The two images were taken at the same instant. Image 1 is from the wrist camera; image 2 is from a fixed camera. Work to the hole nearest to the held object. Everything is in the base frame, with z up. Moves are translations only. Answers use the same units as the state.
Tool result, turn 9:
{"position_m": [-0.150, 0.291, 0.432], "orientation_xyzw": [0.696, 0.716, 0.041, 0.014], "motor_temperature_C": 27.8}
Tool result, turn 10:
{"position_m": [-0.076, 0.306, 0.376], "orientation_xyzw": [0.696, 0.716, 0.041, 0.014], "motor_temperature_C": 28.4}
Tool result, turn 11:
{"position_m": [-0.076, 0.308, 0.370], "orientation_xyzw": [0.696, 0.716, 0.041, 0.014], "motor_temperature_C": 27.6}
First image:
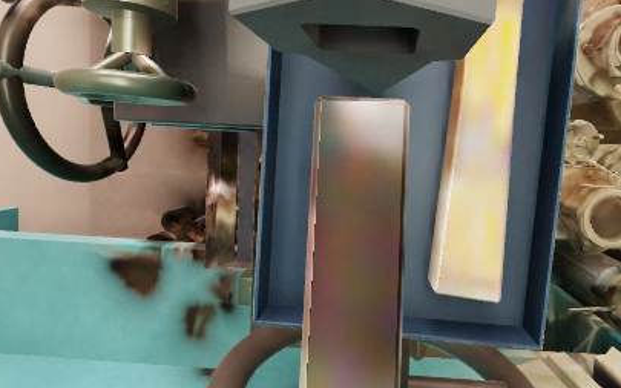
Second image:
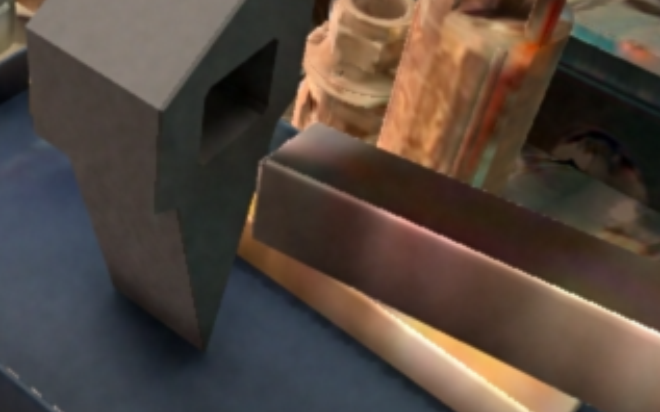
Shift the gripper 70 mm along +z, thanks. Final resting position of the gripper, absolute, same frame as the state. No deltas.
[-0.076, 0.308, 0.440]
